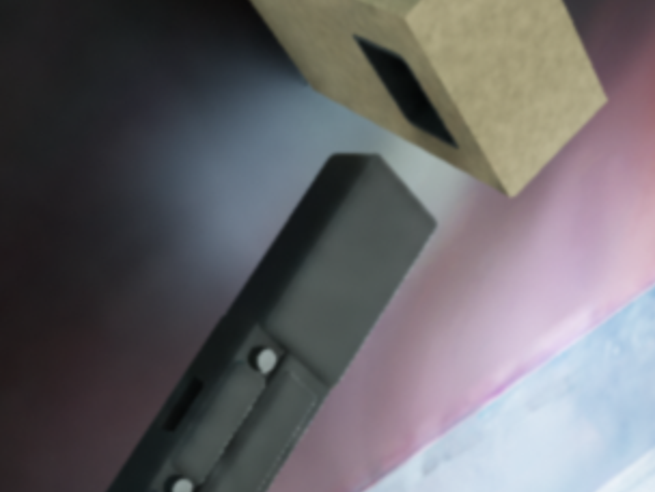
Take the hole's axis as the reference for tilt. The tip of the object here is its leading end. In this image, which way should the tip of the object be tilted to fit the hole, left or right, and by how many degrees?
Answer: Right, 10 degrees
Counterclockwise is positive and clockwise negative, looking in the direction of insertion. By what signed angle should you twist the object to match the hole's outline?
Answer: -10°
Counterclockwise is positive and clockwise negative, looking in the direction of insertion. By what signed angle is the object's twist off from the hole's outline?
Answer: +10°
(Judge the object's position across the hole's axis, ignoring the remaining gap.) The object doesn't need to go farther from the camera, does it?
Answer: No, it doesn't.
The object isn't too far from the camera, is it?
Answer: Yes, it is.
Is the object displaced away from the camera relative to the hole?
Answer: Yes
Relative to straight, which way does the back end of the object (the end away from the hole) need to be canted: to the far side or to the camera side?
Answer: Far side
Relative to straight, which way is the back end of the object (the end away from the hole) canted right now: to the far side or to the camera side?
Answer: Camera side
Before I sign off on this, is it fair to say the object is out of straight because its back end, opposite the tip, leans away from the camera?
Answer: No
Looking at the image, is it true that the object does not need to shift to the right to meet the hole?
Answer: Yes
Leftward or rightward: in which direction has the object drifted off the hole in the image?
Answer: Rightward
